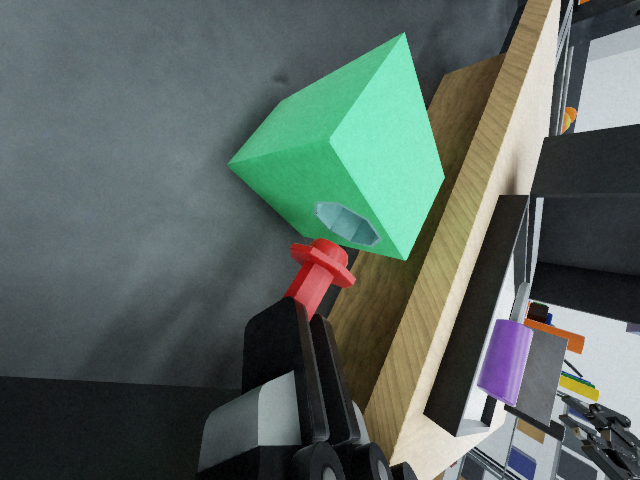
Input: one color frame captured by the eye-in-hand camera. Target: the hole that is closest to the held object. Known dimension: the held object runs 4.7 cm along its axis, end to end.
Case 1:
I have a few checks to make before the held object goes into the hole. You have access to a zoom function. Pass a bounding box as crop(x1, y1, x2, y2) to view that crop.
crop(240, 160, 400, 320)
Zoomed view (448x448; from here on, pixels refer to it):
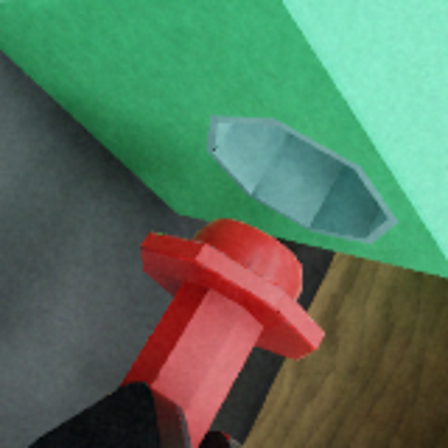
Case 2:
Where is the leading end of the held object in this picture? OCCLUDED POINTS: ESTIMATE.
(256, 248)
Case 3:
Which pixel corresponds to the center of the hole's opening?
(294, 183)
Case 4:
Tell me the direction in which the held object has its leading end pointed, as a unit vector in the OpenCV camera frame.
[0.49, -0.80, 0.34]
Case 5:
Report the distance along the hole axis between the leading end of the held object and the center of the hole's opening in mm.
13 mm
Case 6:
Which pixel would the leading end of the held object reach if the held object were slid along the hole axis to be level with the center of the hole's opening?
(297, 177)
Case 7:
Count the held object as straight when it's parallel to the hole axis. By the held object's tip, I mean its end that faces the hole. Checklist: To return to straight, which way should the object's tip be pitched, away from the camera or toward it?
The tip should be pitched 3° toward the camera.
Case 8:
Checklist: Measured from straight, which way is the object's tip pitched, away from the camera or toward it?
The tip is pitched 3° away from the camera.
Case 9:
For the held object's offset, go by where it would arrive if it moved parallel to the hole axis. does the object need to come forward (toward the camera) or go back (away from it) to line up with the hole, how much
back, 3 mm
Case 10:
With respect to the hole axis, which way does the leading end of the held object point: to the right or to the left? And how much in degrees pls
0 degrees
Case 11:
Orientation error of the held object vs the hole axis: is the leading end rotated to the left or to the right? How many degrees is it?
0 degrees
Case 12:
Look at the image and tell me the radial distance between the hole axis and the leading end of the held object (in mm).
3 mm
